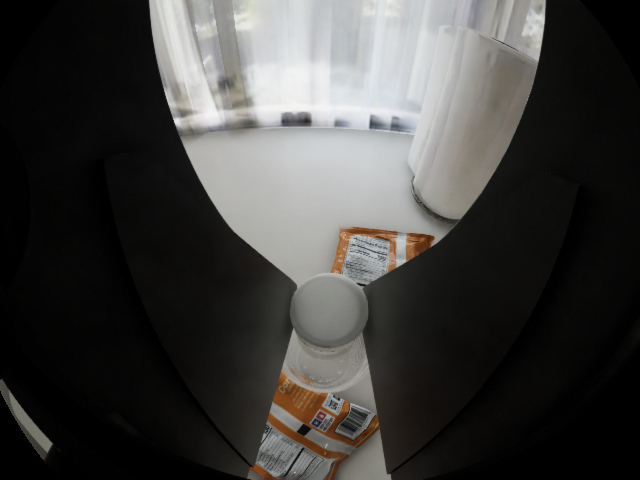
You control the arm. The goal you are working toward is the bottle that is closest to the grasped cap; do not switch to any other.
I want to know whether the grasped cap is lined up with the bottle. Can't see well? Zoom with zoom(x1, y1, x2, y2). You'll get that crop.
zoom(270, 250, 400, 380)
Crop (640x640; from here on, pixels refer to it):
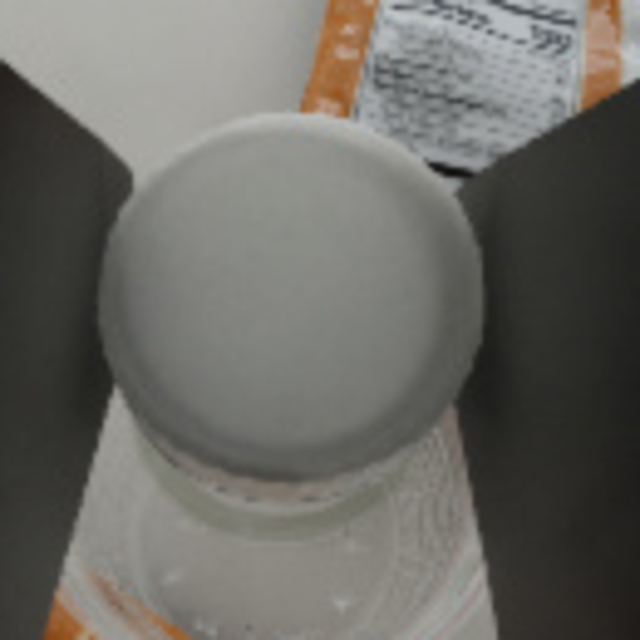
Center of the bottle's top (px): x=279, y=393
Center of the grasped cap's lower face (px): x=288, y=334
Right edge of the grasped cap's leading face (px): x=462, y=329
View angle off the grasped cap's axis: 13°
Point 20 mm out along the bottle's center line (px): x=286, y=343
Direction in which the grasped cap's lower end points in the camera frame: [0.01, 0.52, 0.85]
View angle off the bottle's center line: 12°

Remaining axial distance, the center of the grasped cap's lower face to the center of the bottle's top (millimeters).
Can't tell exactly when looking along the axis: probably 17 to 30 mm. A look from the side would help.
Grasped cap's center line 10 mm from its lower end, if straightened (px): x=293, y=300
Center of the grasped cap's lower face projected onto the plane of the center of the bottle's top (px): x=280, y=387

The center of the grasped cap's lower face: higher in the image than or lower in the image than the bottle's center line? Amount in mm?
Higher, 0.6 mm

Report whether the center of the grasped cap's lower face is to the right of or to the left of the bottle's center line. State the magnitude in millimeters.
Right, 0.1 mm

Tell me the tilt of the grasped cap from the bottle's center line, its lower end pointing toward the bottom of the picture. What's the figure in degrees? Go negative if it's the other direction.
-2

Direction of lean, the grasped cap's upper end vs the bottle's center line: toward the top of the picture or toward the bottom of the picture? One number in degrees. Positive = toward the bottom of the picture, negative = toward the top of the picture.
2
